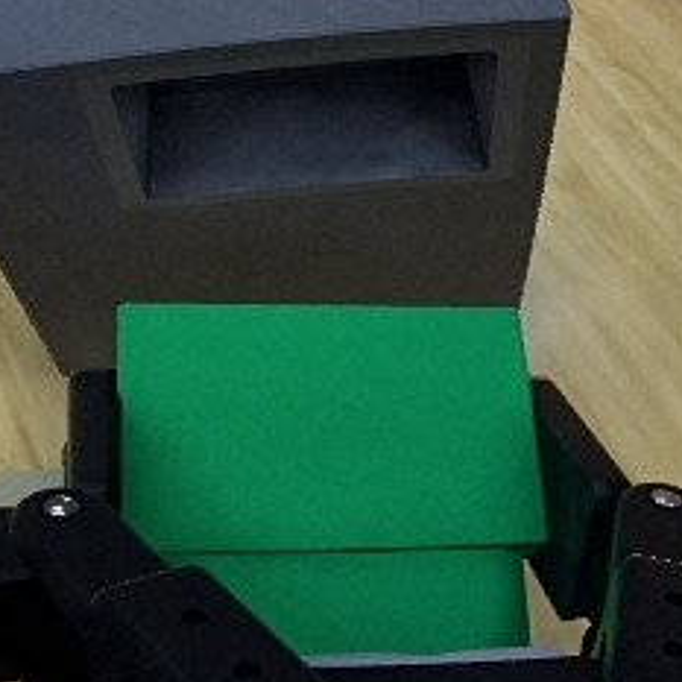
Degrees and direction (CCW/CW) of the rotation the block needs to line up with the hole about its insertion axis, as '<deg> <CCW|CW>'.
13 CCW

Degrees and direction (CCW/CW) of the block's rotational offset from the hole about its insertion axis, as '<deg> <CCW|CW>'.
13 CW

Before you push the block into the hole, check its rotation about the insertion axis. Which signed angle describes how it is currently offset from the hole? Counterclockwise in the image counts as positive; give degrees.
-13°

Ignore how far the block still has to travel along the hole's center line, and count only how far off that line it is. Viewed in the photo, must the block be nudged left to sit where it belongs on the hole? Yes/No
No

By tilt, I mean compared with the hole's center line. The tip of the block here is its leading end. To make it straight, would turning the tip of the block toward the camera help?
No

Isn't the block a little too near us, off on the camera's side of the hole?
No
